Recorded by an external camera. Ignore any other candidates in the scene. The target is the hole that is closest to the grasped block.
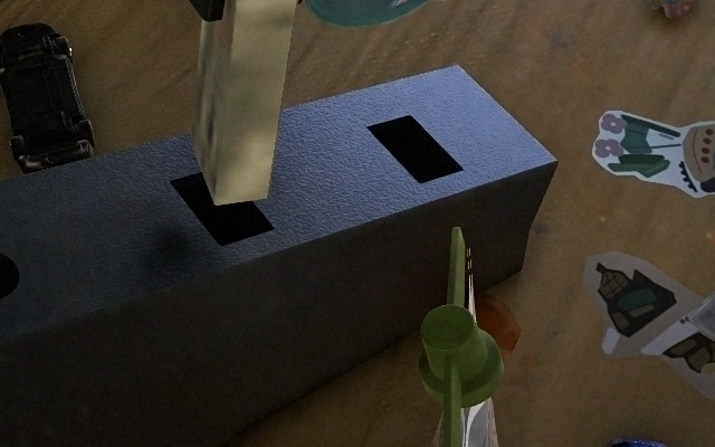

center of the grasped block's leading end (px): (229, 171)
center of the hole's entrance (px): (221, 205)
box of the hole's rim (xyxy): [168, 166, 275, 246]
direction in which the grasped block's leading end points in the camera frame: [-0.15, 0.70, 0.70]
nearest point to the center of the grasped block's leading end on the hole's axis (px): (229, 170)
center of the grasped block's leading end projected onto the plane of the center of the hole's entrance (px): (221, 205)
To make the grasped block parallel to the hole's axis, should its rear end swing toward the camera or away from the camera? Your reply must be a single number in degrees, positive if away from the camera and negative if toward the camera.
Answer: 3
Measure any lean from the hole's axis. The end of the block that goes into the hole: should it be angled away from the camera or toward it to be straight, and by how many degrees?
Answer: Toward the camera, 3°
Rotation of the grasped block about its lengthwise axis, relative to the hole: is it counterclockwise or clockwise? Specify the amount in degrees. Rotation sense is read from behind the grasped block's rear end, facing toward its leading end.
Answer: clockwise, 15 degrees
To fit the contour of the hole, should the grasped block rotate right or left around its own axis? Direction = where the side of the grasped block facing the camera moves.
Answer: right
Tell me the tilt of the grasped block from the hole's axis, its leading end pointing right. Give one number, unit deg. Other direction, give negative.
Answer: 4
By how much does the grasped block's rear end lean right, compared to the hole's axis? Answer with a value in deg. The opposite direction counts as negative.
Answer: -4
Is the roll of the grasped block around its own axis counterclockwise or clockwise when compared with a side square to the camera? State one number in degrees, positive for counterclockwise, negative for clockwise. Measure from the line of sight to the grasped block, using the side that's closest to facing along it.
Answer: 20
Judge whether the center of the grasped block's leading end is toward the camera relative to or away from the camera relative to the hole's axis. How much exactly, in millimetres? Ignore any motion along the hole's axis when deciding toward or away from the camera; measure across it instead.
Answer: toward, 0.1 mm
